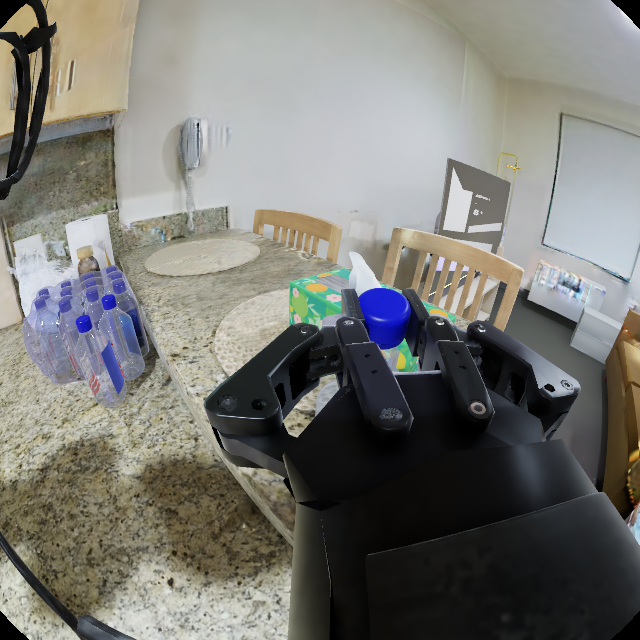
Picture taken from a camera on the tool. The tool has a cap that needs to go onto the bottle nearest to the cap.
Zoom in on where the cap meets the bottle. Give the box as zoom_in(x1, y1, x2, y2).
zoom_in(320, 270, 430, 380)
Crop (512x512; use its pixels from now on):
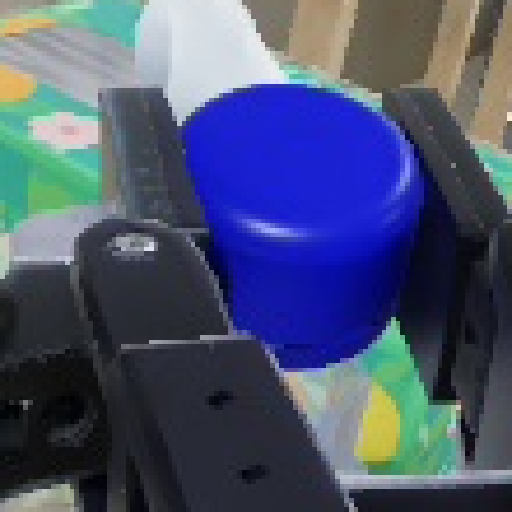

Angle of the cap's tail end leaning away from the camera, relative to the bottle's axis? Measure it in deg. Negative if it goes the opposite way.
-15

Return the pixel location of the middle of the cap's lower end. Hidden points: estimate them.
x=277, y=280

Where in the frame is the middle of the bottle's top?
x=278, y=362

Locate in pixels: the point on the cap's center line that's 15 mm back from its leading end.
x=292, y=186

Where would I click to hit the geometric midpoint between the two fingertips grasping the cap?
x=264, y=163

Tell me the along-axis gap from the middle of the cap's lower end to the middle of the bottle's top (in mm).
11.6

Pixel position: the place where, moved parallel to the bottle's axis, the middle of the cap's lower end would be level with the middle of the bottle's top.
x=263, y=360

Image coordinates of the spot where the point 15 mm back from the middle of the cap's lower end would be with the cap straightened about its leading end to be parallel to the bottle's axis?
x=296, y=168

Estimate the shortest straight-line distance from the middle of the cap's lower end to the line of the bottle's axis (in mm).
1.9
